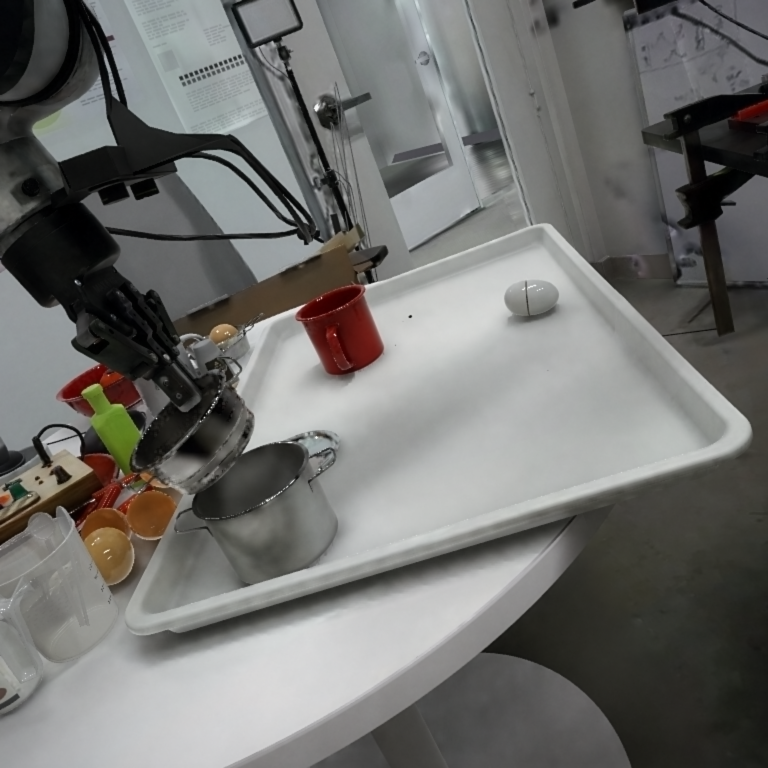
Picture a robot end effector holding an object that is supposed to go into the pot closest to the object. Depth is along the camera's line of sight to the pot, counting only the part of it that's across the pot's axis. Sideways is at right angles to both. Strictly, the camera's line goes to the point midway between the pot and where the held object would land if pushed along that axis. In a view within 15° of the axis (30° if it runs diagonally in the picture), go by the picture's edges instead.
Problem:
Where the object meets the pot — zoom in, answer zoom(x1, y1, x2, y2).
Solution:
zoom(100, 350, 330, 580)
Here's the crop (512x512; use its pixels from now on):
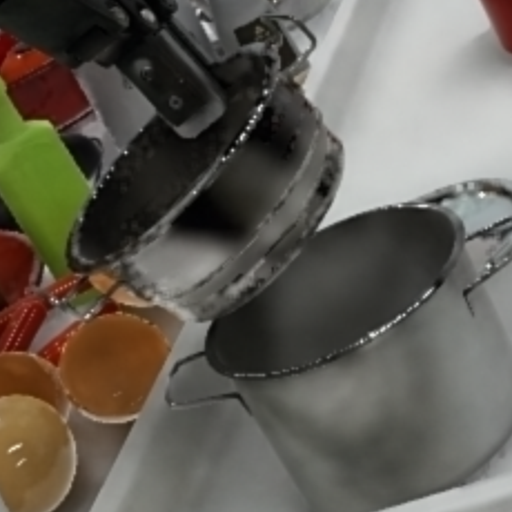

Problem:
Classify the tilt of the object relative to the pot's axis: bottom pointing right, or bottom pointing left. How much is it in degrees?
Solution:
Right, 19°

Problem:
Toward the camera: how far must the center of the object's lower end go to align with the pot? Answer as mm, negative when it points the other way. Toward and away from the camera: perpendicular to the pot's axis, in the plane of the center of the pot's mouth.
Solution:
31.8

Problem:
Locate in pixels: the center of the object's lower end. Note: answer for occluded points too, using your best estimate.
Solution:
[264, 230]

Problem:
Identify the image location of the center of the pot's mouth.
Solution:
[334, 283]

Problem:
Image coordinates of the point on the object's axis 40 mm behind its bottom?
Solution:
[179, 160]

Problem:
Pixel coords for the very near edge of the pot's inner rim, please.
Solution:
[364, 335]

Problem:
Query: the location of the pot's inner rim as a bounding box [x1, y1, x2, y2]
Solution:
[212, 207, 454, 370]

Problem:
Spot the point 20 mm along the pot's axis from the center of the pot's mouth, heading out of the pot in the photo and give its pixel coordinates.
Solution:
[308, 236]

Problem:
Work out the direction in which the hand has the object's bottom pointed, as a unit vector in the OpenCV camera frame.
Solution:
[0.62, 0.64, 0.45]

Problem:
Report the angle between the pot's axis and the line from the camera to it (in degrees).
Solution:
65°

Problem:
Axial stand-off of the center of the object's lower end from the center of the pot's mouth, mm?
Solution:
16.8 mm

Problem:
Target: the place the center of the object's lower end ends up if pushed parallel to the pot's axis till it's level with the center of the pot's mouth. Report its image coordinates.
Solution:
[286, 268]

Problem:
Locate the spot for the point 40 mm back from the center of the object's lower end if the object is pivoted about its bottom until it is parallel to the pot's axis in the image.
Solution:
[212, 135]

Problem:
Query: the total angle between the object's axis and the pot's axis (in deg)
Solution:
19°
